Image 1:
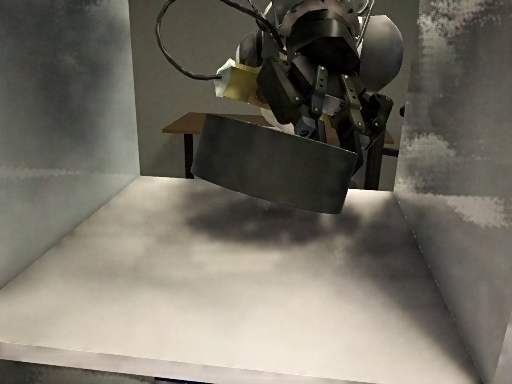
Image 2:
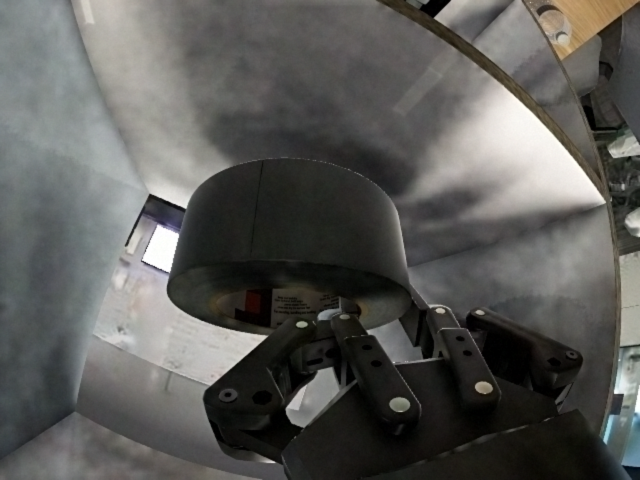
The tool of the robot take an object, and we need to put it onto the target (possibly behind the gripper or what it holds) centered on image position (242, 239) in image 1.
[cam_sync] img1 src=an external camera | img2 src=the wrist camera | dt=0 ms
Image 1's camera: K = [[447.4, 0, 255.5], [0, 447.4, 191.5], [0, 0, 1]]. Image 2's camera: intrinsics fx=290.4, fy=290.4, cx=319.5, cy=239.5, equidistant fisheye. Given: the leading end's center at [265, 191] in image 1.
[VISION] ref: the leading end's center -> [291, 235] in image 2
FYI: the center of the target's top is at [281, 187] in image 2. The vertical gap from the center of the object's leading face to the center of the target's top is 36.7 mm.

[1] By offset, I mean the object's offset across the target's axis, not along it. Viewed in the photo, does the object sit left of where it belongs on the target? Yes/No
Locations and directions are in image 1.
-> No
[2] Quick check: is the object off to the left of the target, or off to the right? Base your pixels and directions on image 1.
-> It's off to the right.
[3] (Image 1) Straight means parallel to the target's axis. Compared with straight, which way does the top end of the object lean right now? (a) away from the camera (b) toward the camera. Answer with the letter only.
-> a
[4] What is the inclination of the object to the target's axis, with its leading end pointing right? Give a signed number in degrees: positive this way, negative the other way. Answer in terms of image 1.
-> -14.1
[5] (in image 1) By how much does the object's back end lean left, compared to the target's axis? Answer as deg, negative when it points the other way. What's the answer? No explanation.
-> -14.1
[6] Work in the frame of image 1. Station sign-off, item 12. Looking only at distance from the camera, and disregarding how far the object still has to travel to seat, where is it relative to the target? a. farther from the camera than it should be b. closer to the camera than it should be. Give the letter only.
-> a
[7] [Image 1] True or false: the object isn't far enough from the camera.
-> False
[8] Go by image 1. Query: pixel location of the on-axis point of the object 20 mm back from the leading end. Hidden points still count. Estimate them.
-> [272, 167]
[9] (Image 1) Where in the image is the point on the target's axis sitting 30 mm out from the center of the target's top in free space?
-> [242, 205]
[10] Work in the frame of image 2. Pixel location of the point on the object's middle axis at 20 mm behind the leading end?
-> [290, 265]
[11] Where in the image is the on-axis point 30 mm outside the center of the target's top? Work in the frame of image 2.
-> [265, 224]
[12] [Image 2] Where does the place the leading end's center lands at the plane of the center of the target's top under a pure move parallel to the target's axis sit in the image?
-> [309, 185]
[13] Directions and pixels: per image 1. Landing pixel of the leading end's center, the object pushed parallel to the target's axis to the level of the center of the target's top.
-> [264, 231]
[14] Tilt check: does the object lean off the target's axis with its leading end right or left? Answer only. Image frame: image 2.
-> left
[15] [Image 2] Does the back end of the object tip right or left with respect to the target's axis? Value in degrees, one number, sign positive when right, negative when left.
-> 13.4
